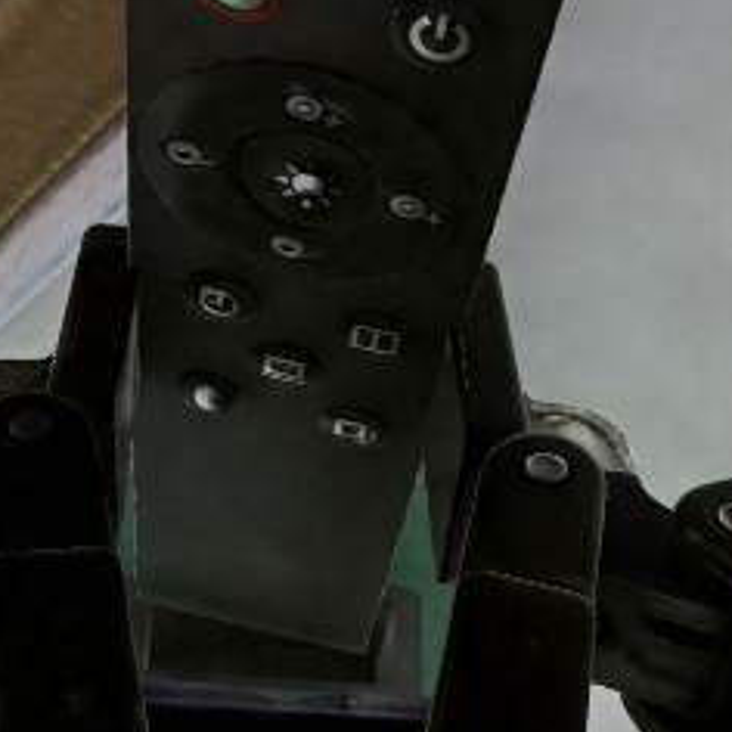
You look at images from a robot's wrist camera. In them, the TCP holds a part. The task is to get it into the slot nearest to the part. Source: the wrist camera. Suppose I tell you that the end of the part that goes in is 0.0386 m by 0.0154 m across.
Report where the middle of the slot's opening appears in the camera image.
(272, 628)
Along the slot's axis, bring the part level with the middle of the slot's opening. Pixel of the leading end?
(260, 591)
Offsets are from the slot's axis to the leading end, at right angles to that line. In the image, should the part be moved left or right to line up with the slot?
Right
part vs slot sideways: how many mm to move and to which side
2.9 mm, right
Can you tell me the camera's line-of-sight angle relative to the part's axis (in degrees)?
25
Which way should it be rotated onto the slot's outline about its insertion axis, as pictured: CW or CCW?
CCW
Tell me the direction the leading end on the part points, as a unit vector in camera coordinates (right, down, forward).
[-0.13, 0.55, 0.83]
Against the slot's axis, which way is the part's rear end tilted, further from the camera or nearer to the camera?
Nearer
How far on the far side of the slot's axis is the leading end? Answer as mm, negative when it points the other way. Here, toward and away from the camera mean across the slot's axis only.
6.5
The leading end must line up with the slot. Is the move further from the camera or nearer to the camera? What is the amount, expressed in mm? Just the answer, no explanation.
6.5 mm nearer
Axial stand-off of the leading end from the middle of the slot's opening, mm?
1.0 mm
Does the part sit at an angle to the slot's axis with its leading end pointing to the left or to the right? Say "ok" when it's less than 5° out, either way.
ok
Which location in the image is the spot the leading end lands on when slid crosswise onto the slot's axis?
(272, 625)
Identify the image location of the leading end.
(261, 588)
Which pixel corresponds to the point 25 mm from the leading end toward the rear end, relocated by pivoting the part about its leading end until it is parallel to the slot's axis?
(273, 510)
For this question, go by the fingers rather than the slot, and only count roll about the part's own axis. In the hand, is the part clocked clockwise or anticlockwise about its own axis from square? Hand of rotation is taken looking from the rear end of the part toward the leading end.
Clockwise
